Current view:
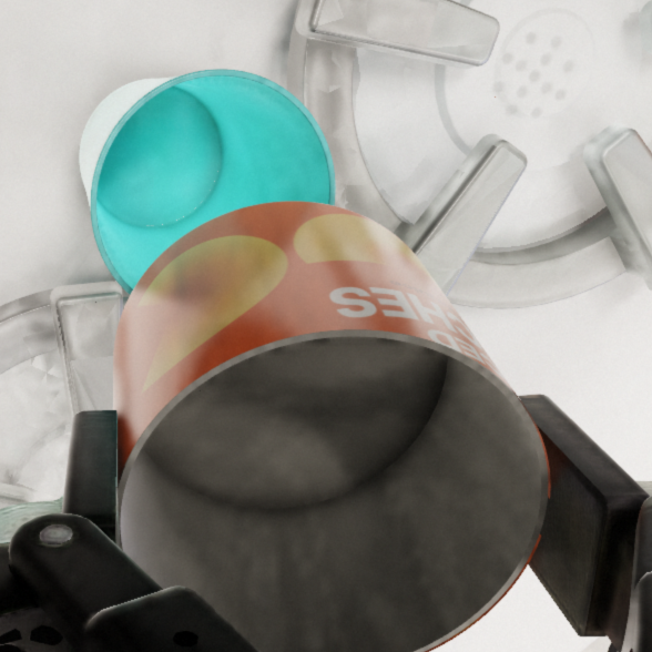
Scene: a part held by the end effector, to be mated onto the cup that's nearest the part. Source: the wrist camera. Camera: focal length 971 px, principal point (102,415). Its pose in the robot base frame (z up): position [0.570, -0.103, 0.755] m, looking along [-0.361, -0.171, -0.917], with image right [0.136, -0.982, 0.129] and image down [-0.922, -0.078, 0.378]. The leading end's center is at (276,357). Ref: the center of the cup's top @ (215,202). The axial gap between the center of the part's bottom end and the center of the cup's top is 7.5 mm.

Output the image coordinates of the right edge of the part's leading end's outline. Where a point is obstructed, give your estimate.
(439,360)

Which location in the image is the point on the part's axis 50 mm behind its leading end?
(321,504)

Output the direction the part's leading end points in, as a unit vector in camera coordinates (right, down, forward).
[0.01, -0.51, 0.86]

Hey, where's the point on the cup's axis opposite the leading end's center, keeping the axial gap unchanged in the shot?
(224,209)

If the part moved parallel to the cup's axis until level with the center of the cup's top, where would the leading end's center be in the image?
(265,345)

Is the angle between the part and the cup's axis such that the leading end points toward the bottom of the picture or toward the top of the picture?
up

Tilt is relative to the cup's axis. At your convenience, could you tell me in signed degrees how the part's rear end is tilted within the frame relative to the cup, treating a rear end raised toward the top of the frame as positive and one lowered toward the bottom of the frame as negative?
-8°

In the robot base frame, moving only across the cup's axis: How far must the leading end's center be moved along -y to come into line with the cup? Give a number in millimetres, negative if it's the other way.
-16

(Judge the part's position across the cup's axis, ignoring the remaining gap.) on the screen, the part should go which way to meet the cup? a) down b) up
b

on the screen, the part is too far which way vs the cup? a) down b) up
a

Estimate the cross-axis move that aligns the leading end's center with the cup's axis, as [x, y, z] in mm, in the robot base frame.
[27.6, 15.9, 0.0]

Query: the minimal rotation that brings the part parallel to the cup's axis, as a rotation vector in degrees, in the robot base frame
[7, 9, 0]

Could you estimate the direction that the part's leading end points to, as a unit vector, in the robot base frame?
[0.16, -0.12, -0.98]

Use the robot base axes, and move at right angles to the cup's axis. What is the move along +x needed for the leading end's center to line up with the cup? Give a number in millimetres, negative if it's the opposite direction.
+28

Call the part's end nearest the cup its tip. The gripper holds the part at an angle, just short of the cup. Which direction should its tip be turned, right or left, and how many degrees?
Left, 8 degrees

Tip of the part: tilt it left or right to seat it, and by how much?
Left by 8°
